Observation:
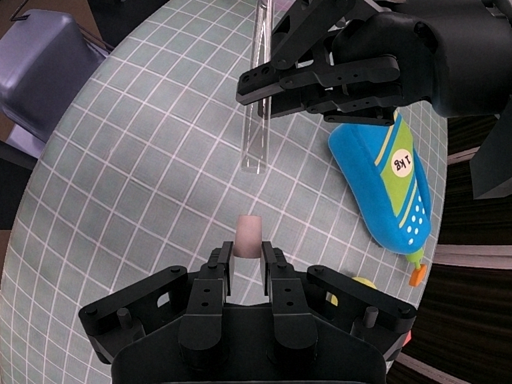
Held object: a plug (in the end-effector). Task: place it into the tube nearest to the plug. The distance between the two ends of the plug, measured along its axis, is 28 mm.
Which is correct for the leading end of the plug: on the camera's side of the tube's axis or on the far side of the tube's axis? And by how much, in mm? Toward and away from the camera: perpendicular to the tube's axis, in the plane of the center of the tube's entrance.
Can't tell exactly from this view: somewhere between 5.0 mm to the camera's side and 7.0 mm to the far side. A closer look or another angle would help.
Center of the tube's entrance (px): (253, 171)
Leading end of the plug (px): (250, 215)
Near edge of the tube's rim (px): (253, 167)
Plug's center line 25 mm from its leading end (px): (247, 252)
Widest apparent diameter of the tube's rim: 25 px
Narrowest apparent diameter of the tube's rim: 6 px
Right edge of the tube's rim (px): (265, 172)
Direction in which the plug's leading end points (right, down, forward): [0.06, -0.99, 0.12]
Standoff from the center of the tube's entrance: 29.2 mm
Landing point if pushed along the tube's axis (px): (253, 172)
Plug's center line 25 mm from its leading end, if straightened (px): (247, 252)
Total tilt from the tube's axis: 2.3°
